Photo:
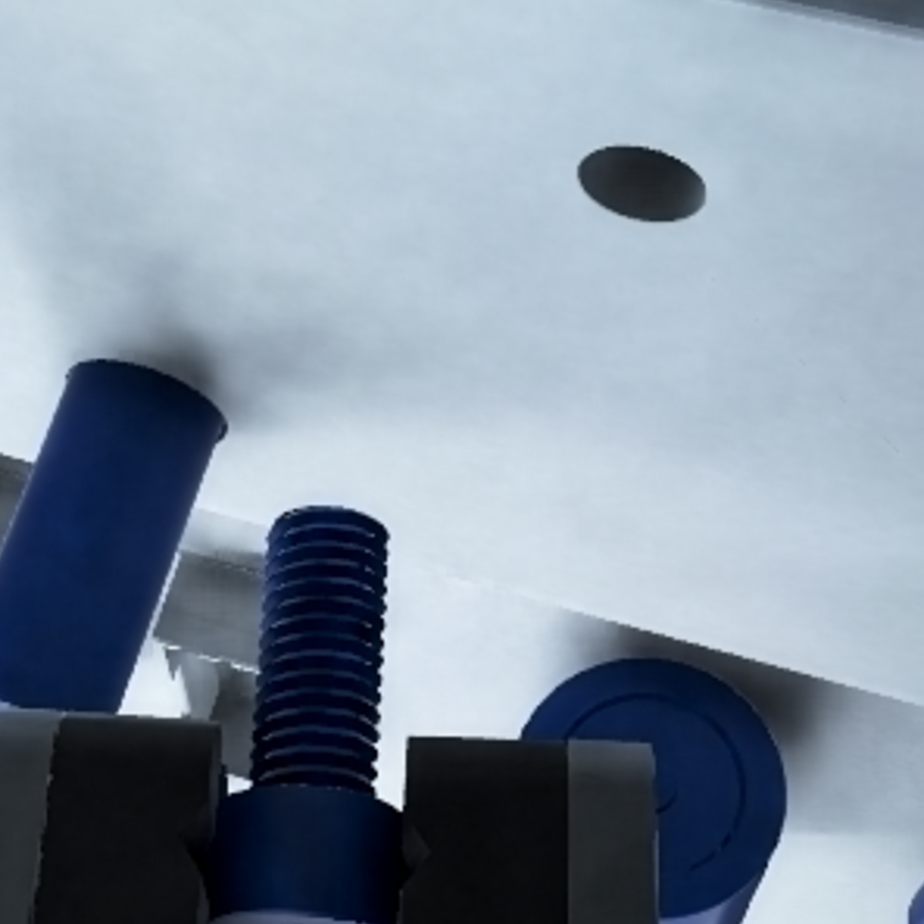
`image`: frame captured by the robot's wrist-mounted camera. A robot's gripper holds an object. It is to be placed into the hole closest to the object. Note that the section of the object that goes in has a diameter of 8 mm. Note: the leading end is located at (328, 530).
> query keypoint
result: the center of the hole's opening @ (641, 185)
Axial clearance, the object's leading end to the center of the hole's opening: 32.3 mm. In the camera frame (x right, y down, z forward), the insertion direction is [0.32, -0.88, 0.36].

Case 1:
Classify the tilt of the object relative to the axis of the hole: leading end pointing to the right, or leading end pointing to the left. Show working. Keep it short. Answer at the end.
Leading end at (328, 530)
20 mm back along its center line: (310, 814)
If it were straight, that would be at (235, 808)
The difference has a component of 74.7 px to the right
At about 15.99 px/mm, that's 74.7 / 15.99 = 4.7 mm
Its tail end leans asin(4.7 / 20) = 14° that way, so its leading end points to the left
=> left
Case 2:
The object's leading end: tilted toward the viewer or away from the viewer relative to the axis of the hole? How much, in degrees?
5° away
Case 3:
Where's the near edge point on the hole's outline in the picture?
(655, 151)
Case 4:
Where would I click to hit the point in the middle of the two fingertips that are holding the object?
(315, 739)
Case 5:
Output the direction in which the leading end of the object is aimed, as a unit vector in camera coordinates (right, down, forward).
[0.09, -0.88, 0.46]
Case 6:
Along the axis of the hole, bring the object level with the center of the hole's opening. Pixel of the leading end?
(460, 136)
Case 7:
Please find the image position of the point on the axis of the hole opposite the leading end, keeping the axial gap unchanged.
(522, 589)
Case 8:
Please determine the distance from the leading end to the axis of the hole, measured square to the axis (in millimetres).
13.3
